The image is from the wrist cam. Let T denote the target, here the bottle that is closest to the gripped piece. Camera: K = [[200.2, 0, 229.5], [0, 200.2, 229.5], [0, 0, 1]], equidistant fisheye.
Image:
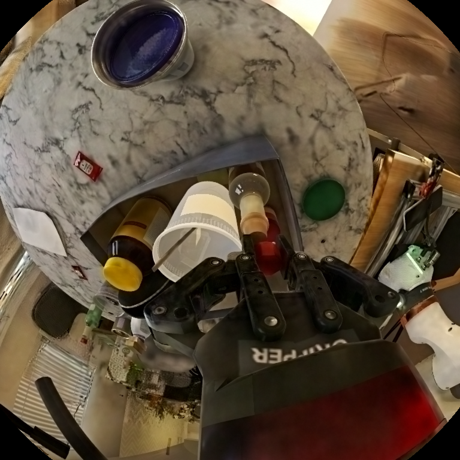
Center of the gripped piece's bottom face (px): (264, 252)
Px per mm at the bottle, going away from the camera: 0.9
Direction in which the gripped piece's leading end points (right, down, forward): [0.00, -0.60, 0.80]
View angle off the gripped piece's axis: 44.1°
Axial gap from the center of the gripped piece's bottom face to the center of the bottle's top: 13 mm
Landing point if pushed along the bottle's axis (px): (262, 242)
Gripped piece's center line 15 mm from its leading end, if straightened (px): (266, 266)
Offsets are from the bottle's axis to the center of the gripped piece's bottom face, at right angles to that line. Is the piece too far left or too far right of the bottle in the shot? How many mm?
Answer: Right, 4 mm
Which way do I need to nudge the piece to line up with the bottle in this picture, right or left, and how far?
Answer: Left, 4 mm
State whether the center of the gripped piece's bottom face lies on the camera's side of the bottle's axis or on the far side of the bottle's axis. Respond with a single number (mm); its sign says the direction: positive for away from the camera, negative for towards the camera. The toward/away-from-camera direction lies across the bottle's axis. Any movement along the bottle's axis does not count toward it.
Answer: 4
